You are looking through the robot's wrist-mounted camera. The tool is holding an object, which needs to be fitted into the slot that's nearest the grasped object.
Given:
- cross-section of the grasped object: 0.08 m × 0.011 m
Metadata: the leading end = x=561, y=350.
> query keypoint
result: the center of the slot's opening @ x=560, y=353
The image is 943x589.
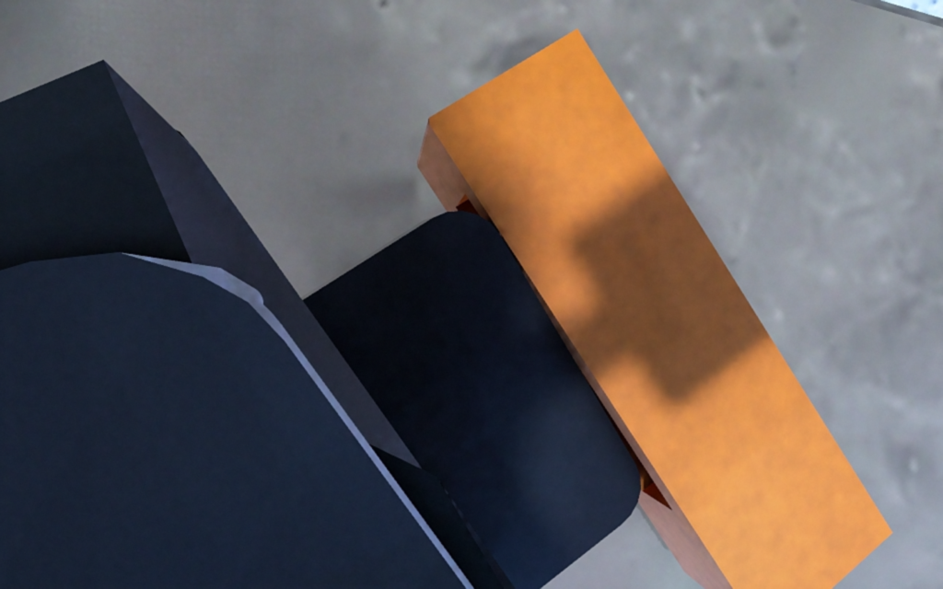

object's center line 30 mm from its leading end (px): x=449, y=430
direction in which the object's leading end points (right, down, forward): [0.82, -0.55, 0.16]
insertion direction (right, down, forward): [0.82, -0.55, 0.17]
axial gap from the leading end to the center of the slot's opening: 0.4 mm
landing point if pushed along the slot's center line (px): x=562, y=349
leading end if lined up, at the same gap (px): x=559, y=354

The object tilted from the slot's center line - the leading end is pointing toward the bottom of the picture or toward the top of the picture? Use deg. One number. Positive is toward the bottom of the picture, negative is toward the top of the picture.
1

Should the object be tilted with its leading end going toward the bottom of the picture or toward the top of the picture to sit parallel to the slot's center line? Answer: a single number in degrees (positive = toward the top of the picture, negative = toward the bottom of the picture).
1

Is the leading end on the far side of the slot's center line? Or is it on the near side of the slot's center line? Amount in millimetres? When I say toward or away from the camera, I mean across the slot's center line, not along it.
near side, 3.7 mm

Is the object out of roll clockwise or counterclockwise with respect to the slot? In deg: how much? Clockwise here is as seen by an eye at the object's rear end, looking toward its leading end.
clockwise, 9 degrees

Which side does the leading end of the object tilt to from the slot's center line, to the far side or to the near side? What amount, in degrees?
near side, 1 degree
